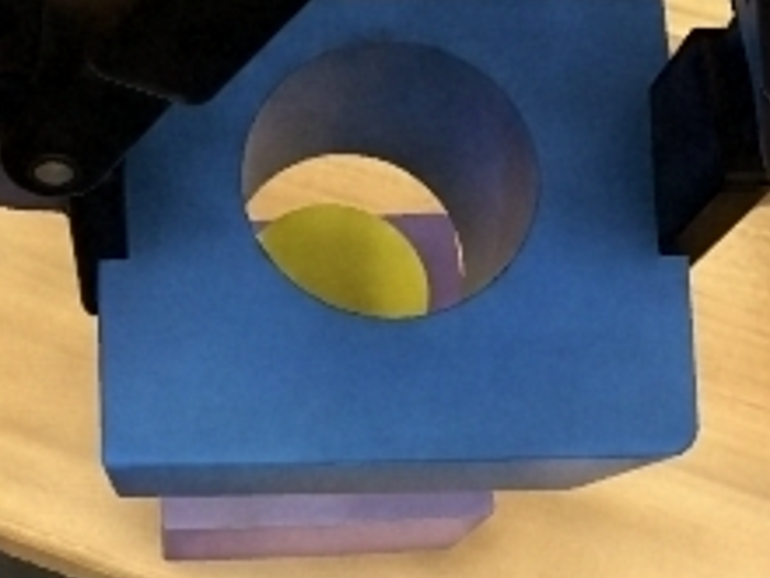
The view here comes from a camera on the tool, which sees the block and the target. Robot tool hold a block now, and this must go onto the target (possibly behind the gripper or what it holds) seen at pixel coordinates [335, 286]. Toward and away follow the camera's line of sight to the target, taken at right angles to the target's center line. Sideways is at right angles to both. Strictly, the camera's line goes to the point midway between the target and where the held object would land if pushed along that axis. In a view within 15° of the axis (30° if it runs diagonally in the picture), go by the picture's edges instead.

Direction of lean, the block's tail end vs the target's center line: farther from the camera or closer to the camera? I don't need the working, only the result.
closer
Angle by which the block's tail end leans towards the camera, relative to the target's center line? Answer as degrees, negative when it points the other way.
+9
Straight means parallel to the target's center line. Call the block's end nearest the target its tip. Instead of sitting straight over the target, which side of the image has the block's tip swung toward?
Left
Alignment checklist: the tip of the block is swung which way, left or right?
left
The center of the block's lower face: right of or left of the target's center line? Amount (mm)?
left, 0.2 mm
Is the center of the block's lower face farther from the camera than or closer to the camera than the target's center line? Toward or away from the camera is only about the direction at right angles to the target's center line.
closer
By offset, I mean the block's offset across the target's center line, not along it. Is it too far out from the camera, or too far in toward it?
Too far in toward the camera, 15.5 mm.
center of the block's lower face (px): (342, 263)
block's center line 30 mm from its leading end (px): (376, 197)
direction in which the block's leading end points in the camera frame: [0.03, 0.16, 0.99]
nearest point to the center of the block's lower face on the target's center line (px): (370, 185)
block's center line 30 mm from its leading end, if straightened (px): (375, 165)
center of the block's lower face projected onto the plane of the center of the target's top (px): (311, 352)
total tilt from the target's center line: 9 deg
